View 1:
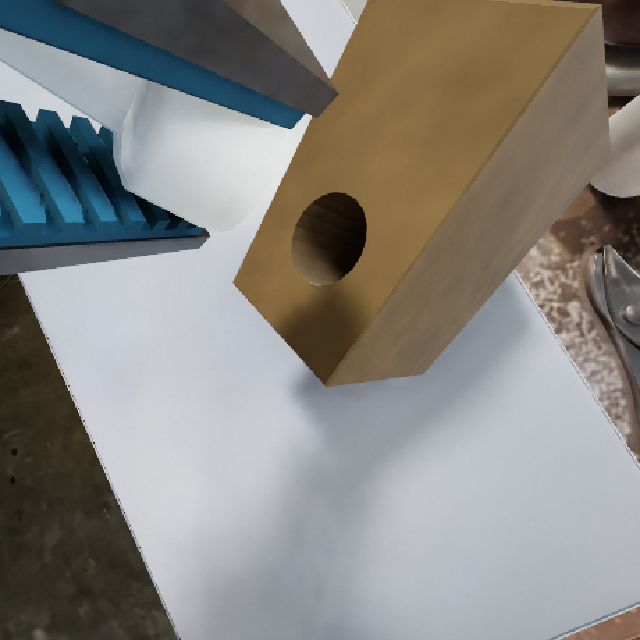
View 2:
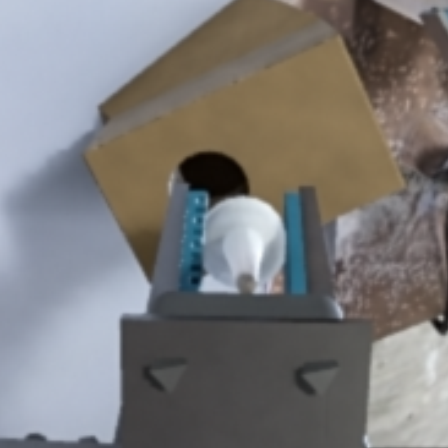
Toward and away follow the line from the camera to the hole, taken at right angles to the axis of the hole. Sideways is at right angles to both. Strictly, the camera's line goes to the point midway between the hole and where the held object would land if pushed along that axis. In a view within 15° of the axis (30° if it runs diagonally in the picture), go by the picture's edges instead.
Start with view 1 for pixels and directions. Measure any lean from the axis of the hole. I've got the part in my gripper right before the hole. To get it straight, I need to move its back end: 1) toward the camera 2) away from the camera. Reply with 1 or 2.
1
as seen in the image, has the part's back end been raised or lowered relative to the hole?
it's been raised.
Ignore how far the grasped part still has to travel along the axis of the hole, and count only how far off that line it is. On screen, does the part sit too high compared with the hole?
Yes
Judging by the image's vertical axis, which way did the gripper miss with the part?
Up
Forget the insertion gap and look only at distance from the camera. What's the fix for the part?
Move it away from the camera.
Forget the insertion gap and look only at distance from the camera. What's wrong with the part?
Too close to the camera.
